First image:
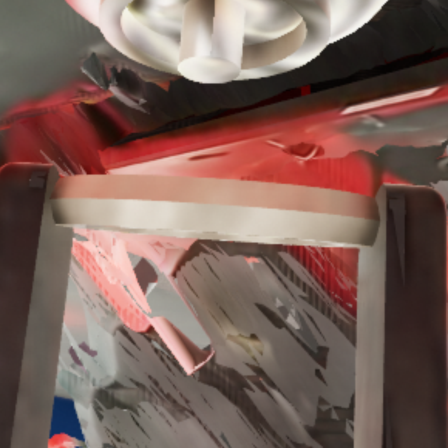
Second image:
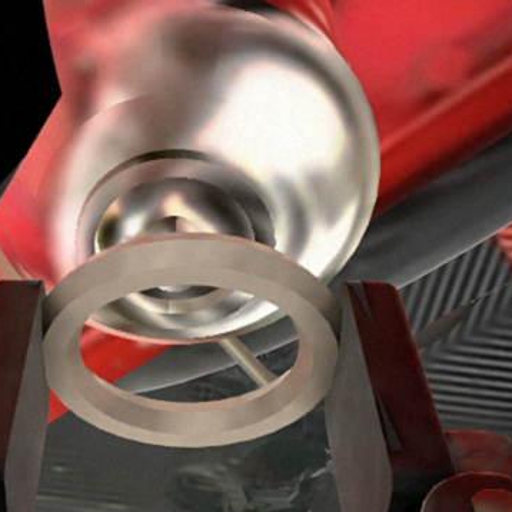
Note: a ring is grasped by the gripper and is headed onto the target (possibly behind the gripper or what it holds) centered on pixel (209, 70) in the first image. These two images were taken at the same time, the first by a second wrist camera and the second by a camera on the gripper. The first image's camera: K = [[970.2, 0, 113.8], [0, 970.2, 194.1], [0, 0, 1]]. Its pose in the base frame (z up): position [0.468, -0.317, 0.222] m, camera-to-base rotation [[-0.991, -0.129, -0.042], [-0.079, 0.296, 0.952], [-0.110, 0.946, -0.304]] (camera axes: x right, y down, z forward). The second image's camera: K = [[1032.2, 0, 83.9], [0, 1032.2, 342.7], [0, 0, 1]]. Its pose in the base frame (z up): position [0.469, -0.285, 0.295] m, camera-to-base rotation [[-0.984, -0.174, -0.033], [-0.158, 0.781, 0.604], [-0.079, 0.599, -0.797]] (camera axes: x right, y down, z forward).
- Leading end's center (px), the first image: (214, 191)
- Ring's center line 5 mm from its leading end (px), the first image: (212, 232)
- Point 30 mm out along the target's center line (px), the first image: (188, 299)
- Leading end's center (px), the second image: (188, 333)
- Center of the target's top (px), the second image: (174, 269)
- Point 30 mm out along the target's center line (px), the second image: (171, 401)
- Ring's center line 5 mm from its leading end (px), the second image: (188, 363)
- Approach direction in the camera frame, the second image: [0.08, -0.60, 0.80]
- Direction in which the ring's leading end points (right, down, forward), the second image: [0.06, -0.78, 0.62]
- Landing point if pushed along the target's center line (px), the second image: (187, 266)
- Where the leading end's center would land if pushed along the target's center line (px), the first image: (224, 69)
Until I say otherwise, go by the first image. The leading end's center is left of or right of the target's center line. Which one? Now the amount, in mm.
Right, 2.0 mm
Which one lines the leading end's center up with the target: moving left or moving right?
Left
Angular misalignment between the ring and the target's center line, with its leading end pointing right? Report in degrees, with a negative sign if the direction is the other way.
-1
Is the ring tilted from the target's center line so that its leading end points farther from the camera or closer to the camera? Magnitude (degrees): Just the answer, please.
Closer, 14°
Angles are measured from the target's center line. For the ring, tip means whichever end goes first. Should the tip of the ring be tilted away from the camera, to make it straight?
Yes
